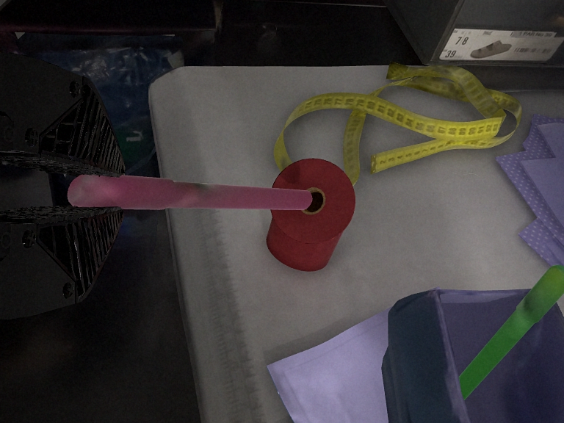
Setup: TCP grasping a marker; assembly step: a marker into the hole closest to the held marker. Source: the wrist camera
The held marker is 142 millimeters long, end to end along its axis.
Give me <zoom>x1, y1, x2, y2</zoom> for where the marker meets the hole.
<zoom>260, 140, 360, 240</zoom>
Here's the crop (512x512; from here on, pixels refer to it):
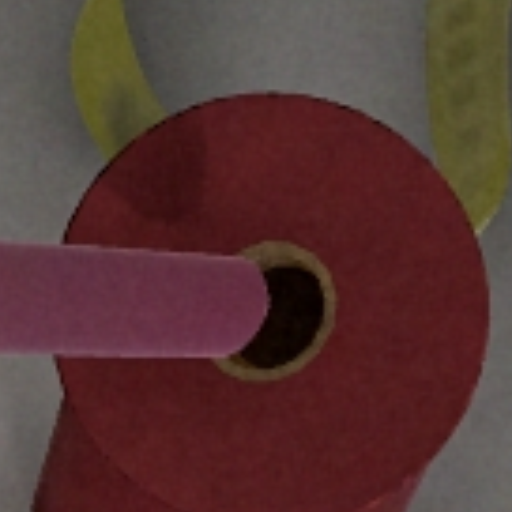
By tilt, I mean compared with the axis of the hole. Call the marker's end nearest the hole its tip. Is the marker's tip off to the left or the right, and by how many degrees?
The right, 31°
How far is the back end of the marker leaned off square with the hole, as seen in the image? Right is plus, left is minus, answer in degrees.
-31°
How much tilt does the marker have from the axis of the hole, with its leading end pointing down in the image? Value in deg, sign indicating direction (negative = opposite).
1
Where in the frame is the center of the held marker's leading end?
(244, 306)
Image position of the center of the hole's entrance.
(267, 311)
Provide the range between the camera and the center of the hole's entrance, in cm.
30.7 cm
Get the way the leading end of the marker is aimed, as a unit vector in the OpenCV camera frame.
[0.60, 0.01, 0.80]
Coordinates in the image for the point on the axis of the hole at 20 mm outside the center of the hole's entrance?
(258, 307)
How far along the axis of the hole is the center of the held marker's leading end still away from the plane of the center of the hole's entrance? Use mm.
Hard to tell from nearly end-on: about 0 to 22 mm. A look from the side would settle it.
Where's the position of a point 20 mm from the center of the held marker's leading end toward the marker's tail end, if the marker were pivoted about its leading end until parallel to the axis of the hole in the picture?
(232, 301)
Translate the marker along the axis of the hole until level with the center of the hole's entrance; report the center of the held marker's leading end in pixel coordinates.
(251, 309)
